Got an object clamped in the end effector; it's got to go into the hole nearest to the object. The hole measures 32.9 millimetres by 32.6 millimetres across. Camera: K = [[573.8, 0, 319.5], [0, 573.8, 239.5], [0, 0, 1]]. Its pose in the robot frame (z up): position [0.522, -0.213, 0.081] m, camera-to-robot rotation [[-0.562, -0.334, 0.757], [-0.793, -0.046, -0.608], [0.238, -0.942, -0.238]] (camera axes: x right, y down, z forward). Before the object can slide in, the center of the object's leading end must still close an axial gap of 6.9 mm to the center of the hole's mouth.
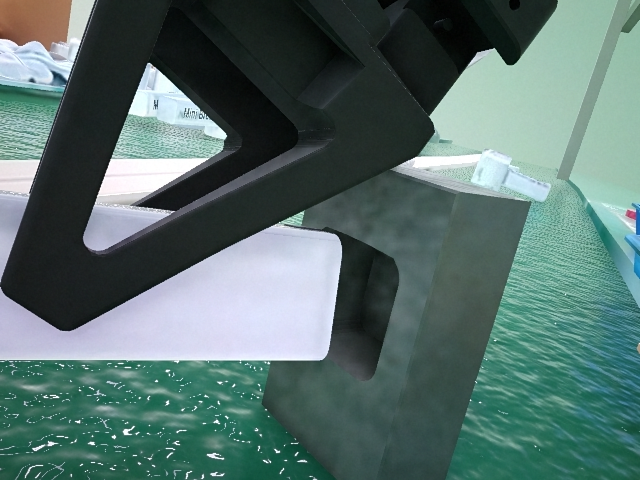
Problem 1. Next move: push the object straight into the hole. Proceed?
Not yet. Swing the object's rear end 5.0° down in the image and 11.6° toward the camera, pivoting on its leading end. Twist it 11.3° clockwise, as seen from its rear end. Shift the object 3.5 mm down in the image and 5.8 mm toward the camera. Then push it straight in.
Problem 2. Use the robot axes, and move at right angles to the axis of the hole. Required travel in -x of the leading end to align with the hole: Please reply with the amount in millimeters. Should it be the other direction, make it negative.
6.7
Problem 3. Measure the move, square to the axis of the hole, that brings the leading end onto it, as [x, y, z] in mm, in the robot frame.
[-6.7, -0.3, -0.7]
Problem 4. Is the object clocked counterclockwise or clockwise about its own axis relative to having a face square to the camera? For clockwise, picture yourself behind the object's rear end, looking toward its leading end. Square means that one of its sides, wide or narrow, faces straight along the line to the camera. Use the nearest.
clockwise
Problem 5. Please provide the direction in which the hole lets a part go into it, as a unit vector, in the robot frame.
[0.04, -1.00, 0.00]
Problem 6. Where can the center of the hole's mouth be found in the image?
(342, 300)
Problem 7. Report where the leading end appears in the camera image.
(307, 288)
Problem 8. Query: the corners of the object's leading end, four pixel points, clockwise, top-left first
(290, 223), (345, 233), (327, 365), (275, 332)
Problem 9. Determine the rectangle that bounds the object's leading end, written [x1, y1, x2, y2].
[275, 223, 345, 365]
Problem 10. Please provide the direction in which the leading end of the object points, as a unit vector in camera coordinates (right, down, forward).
[0.88, 0.10, 0.46]
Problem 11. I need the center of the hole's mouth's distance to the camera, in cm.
14.7 cm
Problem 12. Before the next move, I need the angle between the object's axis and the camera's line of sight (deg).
63.2
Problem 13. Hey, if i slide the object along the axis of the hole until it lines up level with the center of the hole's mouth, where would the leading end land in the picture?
(327, 287)
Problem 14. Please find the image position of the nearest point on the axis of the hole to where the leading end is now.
(322, 301)
